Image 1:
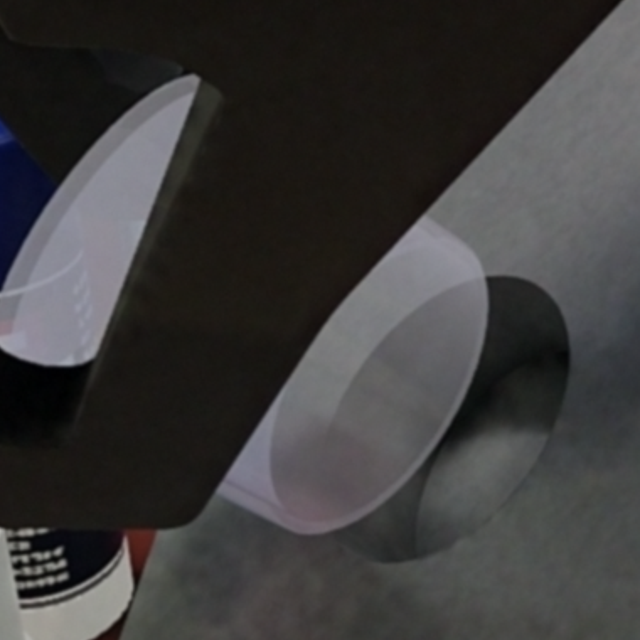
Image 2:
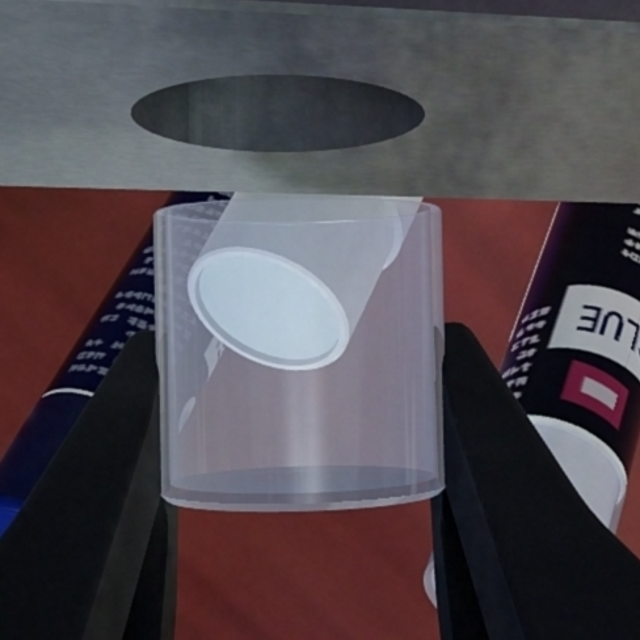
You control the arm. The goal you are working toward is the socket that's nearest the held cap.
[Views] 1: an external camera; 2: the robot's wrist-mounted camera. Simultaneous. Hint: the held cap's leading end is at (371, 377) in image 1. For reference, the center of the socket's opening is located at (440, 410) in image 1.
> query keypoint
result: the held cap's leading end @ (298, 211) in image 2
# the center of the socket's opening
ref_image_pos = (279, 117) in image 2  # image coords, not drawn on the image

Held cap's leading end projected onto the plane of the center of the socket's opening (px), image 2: (297, 117)

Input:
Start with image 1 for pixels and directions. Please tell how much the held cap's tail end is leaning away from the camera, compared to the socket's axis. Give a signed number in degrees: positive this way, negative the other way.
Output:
4

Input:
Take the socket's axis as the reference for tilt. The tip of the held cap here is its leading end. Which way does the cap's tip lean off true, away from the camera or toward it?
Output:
Toward

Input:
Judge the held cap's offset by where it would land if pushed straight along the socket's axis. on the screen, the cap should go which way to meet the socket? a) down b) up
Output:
b

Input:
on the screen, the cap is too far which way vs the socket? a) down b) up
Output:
a
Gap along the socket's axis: 8 mm

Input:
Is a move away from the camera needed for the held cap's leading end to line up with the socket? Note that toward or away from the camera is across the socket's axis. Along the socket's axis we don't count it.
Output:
Yes

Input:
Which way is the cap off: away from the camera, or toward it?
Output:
toward
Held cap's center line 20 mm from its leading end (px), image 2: (303, 439)
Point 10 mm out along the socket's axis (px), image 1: (361, 349)
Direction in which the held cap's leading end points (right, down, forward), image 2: [-0.02, -1.00, 0.01]
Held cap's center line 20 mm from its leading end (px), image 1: (162, 253)

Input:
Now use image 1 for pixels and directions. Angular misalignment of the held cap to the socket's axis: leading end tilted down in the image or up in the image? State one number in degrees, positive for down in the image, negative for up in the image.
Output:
-5

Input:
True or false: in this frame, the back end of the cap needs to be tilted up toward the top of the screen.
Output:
True
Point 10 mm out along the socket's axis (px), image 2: (279, 228)
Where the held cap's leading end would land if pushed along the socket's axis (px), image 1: (439, 427)

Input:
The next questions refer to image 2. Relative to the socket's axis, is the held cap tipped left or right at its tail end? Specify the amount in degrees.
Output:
Right, 1 degree
